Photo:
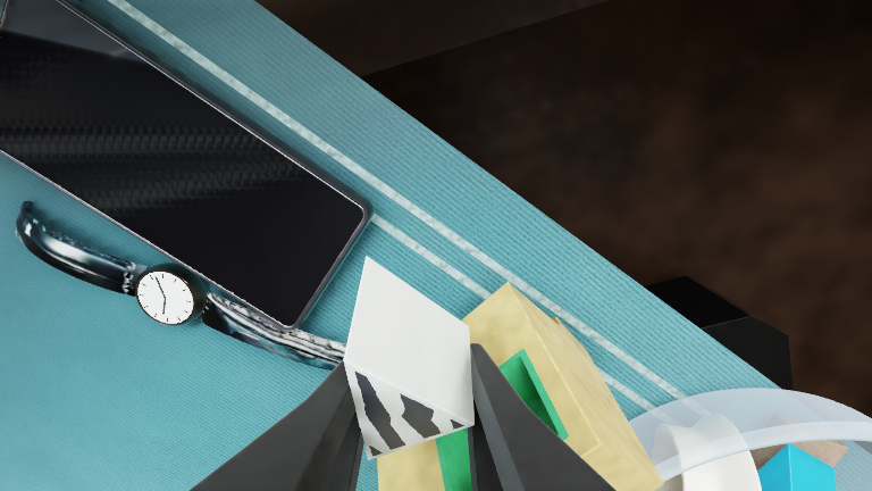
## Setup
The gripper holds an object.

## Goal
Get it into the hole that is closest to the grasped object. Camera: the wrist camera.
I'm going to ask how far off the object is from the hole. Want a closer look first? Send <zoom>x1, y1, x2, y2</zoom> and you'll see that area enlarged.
<zoom>240, 41, 690, 491</zoom>
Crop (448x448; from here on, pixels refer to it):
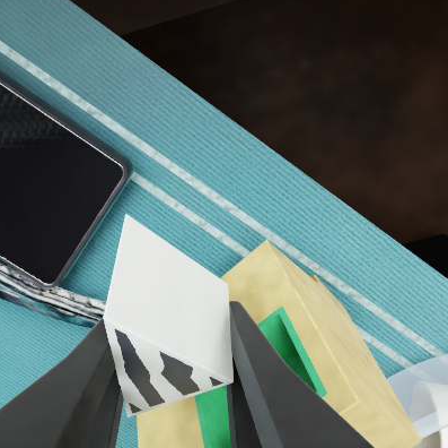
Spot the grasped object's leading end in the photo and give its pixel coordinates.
[179, 350]
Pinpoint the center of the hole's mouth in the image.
[248, 383]
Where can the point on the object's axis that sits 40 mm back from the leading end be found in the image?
[66, 294]
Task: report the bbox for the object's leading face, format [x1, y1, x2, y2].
[128, 283, 235, 418]
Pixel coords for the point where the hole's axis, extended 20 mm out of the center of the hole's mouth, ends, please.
[209, 363]
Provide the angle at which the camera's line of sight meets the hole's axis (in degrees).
40 degrees
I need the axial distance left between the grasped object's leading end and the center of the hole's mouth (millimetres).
30.5 mm
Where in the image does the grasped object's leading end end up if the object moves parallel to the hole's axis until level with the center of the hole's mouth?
[241, 382]
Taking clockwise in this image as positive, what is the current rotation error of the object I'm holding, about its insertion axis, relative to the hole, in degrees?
+16°
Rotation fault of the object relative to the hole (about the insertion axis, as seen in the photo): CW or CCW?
CW
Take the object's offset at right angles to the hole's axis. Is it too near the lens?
No
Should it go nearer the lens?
Yes
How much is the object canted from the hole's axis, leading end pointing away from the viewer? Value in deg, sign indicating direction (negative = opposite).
0
